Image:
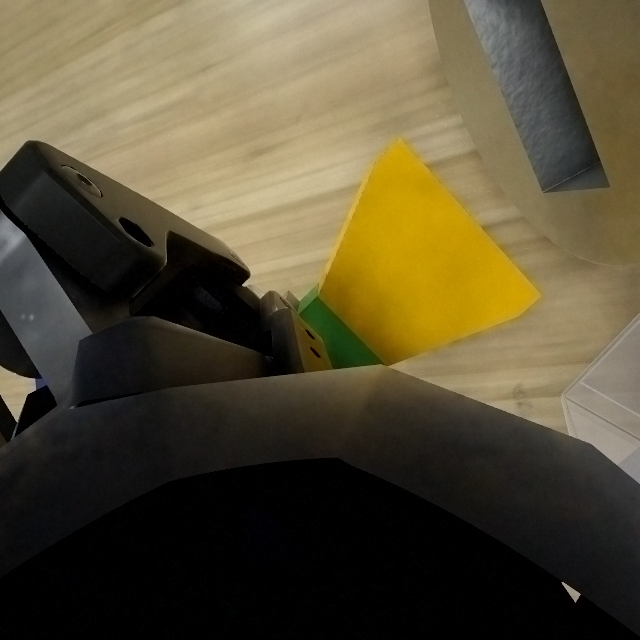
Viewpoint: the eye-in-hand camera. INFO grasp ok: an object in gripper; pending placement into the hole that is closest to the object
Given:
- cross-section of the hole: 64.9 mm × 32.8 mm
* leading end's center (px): (457,220)
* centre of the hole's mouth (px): (525,73)
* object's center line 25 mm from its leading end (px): (401,273)
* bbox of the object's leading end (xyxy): [383, 136, 543, 295]
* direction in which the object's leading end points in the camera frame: [0.71, -0.69, -0.16]
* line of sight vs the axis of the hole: 64°

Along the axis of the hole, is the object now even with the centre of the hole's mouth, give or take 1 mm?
no
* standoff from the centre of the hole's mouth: 25 mm
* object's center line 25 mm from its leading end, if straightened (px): (389,256)
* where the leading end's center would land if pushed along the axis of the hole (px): (527,181)

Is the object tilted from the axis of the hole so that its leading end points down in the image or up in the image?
up

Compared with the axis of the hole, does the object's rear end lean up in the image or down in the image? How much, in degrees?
down, 16°

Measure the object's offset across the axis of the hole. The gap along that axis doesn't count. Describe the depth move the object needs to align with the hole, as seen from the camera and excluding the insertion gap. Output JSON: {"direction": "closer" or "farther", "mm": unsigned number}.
{"direction": "closer", "mm": 25}

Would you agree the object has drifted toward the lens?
No

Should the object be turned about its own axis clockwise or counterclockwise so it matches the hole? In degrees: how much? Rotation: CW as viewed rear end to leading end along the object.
clockwise, 1°

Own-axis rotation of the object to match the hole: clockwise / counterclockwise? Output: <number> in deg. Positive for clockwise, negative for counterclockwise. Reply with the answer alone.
1
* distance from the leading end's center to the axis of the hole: 36 mm
